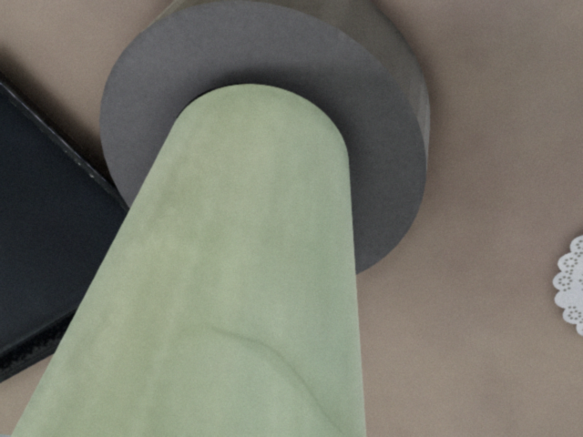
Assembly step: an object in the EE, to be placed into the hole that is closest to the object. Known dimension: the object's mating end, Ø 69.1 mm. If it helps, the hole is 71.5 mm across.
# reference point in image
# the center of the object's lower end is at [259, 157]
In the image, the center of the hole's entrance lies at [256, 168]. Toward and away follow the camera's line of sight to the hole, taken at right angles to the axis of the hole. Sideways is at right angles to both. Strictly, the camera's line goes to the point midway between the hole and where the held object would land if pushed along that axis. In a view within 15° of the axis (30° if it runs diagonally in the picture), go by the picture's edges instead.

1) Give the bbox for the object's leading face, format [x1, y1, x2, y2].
[173, 81, 346, 218]
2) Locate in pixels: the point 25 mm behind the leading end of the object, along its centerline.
[249, 203]
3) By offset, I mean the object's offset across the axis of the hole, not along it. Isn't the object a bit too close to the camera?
Yes
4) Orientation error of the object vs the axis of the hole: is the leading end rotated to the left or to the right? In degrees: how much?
left, 8 degrees
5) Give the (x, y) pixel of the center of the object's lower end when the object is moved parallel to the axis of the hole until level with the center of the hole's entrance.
[263, 148]
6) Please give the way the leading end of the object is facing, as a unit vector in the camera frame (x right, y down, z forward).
[0.09, -0.70, 0.71]
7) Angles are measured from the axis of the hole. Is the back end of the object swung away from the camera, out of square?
Yes
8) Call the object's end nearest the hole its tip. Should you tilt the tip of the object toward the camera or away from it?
away
